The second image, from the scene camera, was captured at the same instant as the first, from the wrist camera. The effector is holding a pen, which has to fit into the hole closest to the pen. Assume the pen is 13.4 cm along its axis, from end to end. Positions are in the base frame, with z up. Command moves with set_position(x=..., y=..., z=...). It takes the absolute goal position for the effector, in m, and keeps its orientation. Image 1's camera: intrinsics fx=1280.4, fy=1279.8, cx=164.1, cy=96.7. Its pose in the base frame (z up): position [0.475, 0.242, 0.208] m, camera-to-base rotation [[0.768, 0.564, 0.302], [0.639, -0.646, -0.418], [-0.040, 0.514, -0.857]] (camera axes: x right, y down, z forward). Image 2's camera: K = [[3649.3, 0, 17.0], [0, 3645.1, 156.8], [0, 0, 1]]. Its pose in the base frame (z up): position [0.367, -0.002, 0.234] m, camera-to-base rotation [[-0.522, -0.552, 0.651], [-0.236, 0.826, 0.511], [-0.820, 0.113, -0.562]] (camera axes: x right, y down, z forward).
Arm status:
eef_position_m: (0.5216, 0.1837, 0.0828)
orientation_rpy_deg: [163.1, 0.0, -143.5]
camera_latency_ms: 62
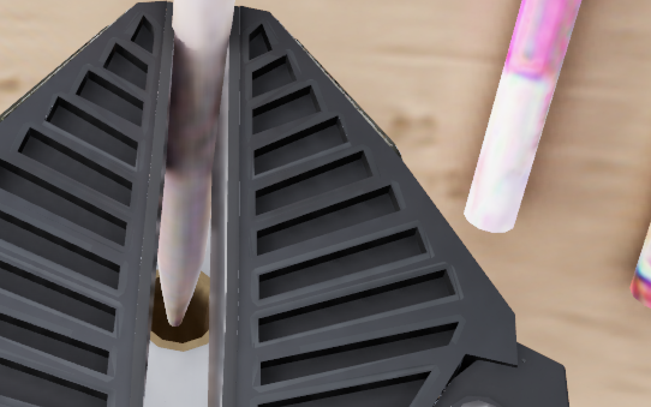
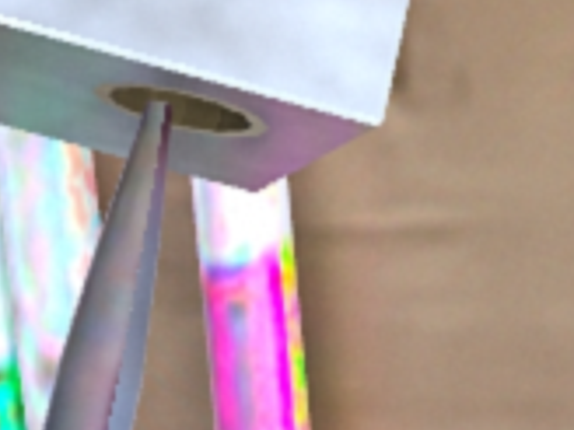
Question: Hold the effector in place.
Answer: set_position(x=0.5216, y=0.1837, z=0.0828)
